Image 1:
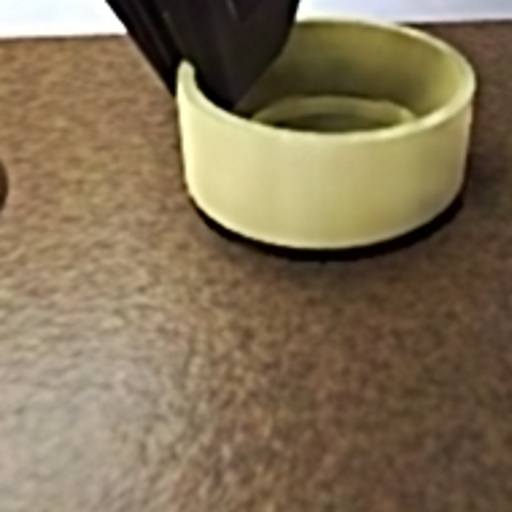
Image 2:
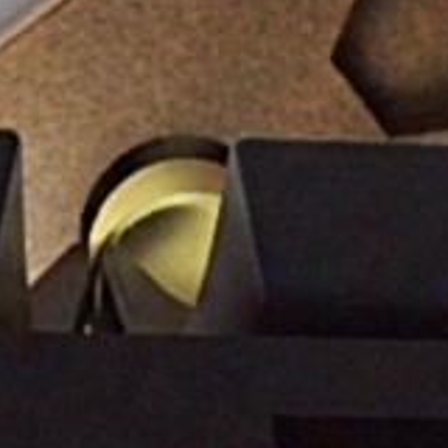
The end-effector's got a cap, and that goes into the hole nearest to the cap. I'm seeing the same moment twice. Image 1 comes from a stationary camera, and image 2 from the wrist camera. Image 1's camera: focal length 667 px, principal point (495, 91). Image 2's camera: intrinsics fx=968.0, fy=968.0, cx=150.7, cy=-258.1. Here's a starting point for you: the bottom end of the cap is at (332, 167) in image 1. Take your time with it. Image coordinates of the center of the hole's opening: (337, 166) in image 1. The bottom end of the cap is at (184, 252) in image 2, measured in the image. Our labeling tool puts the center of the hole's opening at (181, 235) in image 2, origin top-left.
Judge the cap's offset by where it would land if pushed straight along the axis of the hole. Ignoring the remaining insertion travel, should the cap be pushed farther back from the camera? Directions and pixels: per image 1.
Yes.
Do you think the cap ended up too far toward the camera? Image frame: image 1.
Yes
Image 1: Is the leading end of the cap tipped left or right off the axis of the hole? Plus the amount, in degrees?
1° left
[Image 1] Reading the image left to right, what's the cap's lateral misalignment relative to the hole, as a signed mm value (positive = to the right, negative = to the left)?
-0.6 mm
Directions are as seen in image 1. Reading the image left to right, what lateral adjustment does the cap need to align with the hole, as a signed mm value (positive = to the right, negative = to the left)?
+0.6 mm
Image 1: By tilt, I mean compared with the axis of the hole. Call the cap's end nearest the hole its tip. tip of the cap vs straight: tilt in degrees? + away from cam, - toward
-2°
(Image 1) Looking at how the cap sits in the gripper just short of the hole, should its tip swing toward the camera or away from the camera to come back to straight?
Its tip should swing 2° away from the camera.
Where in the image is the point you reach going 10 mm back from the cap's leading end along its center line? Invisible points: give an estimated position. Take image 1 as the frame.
(333, 92)
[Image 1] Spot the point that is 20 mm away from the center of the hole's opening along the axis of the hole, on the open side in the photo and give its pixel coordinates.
(337, 14)
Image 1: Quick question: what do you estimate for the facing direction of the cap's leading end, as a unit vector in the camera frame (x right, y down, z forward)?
[-0.12, 0.89, 0.44]
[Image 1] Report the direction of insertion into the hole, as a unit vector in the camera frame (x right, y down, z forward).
[-0.12, 0.87, 0.48]
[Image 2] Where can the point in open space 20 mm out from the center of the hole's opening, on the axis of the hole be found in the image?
(190, 311)
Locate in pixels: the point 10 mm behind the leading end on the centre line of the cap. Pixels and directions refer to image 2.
(189, 287)
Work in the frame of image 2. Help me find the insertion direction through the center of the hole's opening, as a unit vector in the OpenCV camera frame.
[-0.03, -0.03, 1.00]
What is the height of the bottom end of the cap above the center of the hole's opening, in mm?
1.3
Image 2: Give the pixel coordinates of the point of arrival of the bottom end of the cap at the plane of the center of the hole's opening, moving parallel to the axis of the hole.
(184, 248)
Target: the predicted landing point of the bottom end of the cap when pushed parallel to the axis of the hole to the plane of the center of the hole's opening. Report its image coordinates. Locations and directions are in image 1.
(332, 176)
